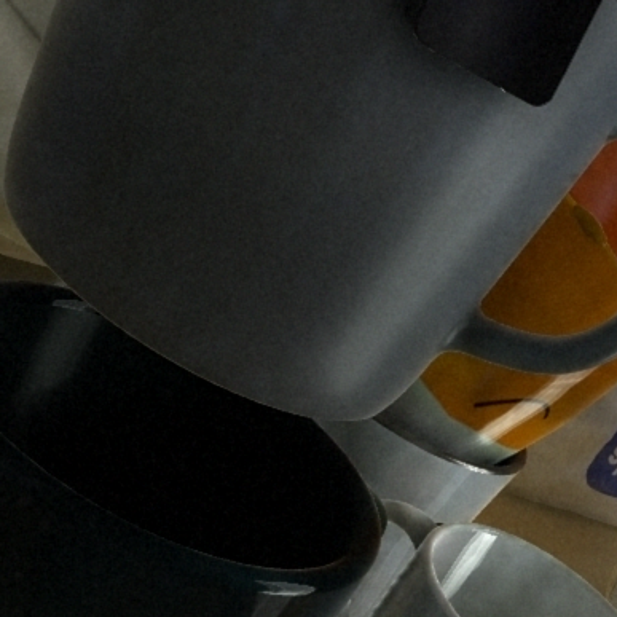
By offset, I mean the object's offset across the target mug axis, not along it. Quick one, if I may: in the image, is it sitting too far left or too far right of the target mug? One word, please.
left
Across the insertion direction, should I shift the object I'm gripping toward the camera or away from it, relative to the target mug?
I should shift it away from the camera.
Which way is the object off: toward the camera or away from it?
Toward the camera, 4.4 mm.
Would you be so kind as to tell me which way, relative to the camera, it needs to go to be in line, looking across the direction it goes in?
Away from the camera
